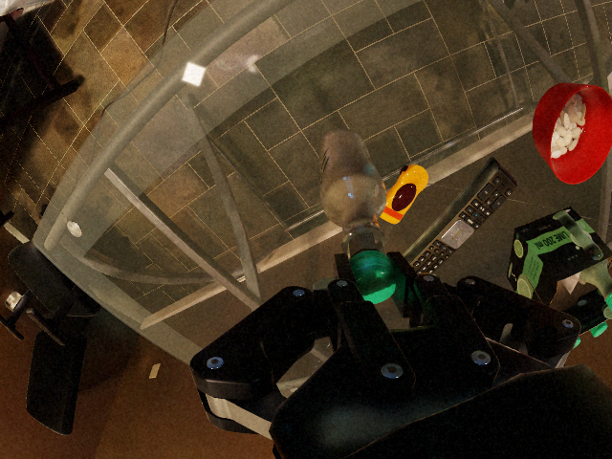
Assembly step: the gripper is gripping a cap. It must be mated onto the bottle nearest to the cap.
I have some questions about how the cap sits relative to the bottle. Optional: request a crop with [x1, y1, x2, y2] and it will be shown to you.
[330, 210, 430, 310]
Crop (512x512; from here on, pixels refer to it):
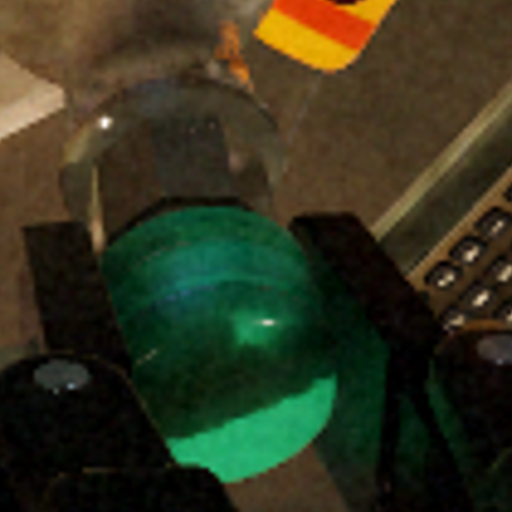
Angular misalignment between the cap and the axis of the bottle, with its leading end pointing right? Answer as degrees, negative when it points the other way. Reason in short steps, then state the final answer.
Leading end at (195, 294)
10 mm back along its center line: (209, 361)
If it were straight, that would be at (207, 363)
The difference has a component of 2.3 px right
At about 9.62 px/mm, that's 2.3 / 9.62 = 0.2 mm
Its back end leans asin(0.2 / 10) = 1° that way, so its leading end points left
Final answer: -1
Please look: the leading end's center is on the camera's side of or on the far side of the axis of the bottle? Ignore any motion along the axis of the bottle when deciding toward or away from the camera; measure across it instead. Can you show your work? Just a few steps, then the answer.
Leading end at (195, 294), bottle at (190, 266)
Gap along the axis ≈ 1.3 mm
Pushed straight on, it lands at (193, 286)
Its miss has a component of 20.6 px away from the camera
Scale that way ≈ 6.57 px/mm
Offset = 20.6 / 6.57 = 3.1 mm
Final answer: Far side
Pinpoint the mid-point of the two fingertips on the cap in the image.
(185, 295)
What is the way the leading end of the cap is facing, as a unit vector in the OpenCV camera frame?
[0.01, -0.59, 0.81]
